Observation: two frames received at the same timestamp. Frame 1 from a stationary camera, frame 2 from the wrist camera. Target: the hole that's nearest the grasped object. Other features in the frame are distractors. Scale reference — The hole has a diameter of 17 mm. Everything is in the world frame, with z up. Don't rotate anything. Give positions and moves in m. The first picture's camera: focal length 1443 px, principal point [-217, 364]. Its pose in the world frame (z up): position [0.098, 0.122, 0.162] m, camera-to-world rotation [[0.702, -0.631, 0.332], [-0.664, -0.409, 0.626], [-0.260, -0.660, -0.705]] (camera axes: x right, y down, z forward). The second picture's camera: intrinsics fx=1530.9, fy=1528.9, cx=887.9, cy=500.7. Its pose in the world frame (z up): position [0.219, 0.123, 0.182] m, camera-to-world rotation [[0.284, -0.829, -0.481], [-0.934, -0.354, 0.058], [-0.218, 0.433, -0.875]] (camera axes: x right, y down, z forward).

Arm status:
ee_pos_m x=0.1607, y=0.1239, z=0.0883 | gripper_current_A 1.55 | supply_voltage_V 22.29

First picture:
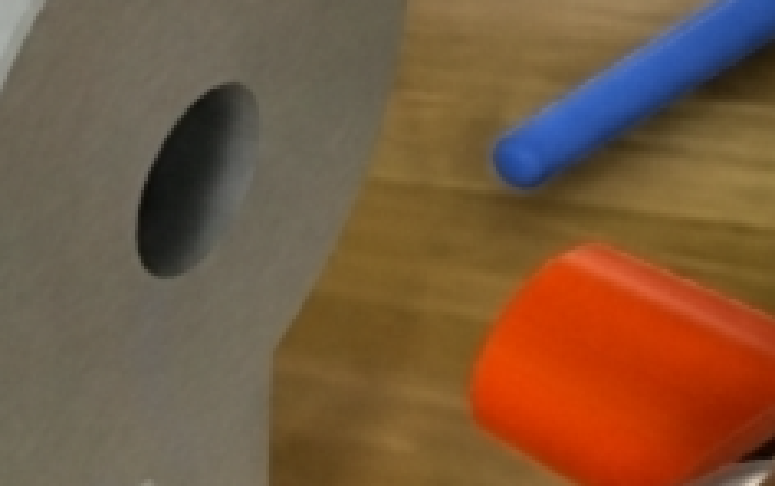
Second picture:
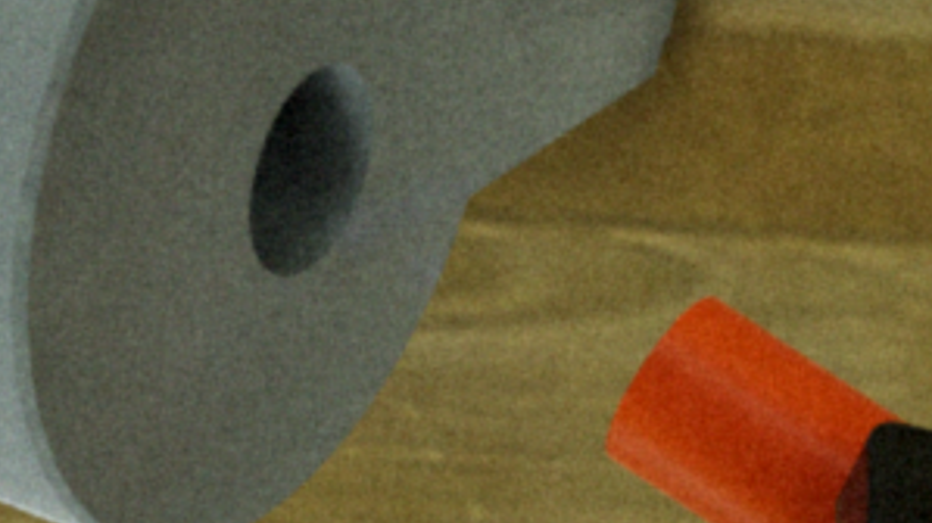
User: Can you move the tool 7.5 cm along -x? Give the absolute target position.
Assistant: x=0.0857, y=0.1239, z=0.0883
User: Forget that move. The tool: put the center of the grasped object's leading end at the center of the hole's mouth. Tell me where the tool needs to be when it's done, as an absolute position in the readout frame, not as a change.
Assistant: x=0.1652, y=0.1548, z=0.0854
